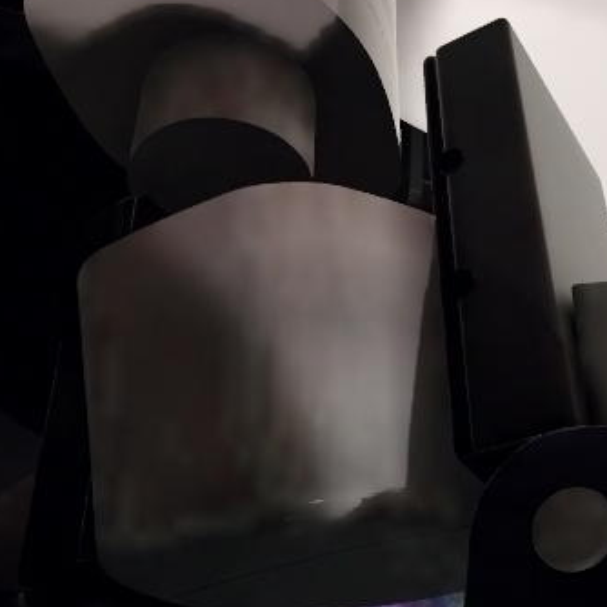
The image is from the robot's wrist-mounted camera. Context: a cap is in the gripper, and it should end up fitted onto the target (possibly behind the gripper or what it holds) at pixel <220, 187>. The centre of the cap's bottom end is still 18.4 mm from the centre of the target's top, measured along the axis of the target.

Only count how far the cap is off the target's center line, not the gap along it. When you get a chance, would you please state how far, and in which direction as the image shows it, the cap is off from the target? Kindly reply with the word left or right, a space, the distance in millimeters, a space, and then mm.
right 10.4 mm
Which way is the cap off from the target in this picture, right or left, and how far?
Right, 10.4 mm
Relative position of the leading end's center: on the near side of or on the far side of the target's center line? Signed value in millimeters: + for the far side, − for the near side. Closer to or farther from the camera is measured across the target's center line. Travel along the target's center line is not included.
-5.1
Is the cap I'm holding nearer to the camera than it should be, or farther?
It's nearer than it should be.
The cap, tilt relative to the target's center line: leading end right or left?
Left
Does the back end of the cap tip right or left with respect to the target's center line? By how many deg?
Right, 10°
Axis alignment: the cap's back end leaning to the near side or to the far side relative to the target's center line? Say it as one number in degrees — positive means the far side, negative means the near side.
+12
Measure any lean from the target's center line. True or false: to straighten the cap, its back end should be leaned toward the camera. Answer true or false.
true
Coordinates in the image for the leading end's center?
(330, 316)
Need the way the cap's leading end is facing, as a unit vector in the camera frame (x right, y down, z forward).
[-0.14, -0.91, 0.38]
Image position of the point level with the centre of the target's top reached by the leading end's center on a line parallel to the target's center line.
(331, 156)
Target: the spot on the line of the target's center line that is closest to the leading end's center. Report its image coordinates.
(205, 343)
